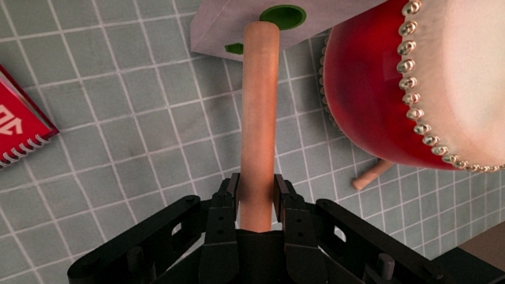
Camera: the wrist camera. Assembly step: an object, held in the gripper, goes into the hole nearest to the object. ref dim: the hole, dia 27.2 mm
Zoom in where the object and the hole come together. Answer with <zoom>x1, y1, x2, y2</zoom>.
<zoom>150, 0, 350, 200</zoom>
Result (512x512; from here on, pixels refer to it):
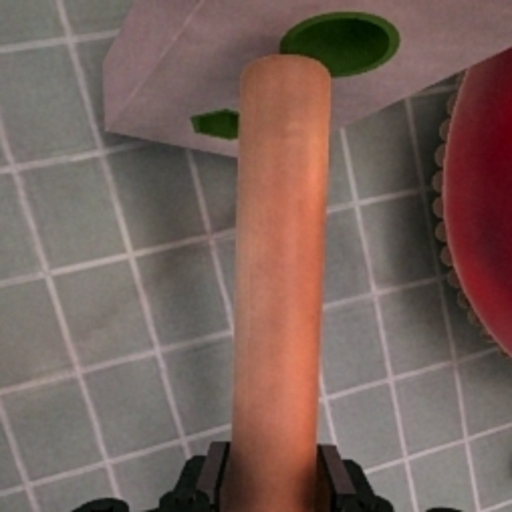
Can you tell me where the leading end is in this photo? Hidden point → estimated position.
(285, 69)
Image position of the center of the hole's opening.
(338, 48)
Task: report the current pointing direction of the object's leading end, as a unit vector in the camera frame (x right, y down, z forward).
[0.02, -0.98, -0.21]
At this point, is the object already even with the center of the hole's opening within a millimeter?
no
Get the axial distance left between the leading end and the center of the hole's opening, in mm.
6.2 mm
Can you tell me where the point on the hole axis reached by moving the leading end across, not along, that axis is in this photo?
(337, 72)
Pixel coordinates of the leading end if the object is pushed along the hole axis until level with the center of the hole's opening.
(286, 45)
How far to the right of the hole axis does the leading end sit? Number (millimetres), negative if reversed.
-14.3
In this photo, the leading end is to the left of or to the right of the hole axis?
left
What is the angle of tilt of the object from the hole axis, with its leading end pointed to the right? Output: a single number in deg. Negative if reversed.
1
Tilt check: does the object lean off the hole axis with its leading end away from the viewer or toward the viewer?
toward
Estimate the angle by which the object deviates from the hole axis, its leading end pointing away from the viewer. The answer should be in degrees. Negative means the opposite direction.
-5
